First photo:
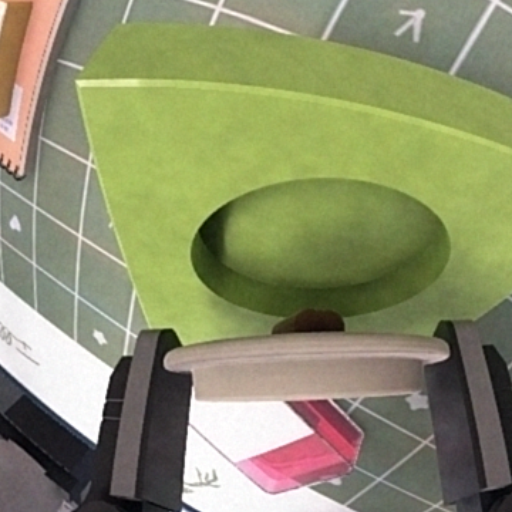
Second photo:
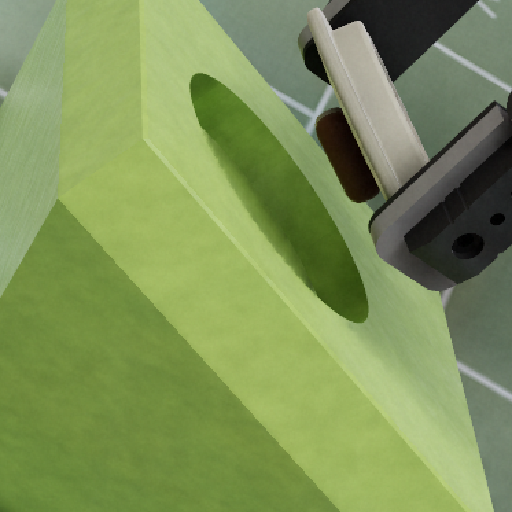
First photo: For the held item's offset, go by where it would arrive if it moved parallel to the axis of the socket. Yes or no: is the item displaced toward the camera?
Yes
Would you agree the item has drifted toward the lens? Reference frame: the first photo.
Yes
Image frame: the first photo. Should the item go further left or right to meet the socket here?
right
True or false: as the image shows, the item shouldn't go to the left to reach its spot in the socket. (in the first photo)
True
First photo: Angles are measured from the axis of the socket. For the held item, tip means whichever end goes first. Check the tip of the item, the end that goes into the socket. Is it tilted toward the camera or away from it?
Toward the camera
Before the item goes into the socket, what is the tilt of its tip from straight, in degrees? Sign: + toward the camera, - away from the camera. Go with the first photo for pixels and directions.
+12.2°
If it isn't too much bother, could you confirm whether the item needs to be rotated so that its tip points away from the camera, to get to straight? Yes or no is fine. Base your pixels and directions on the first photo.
Yes
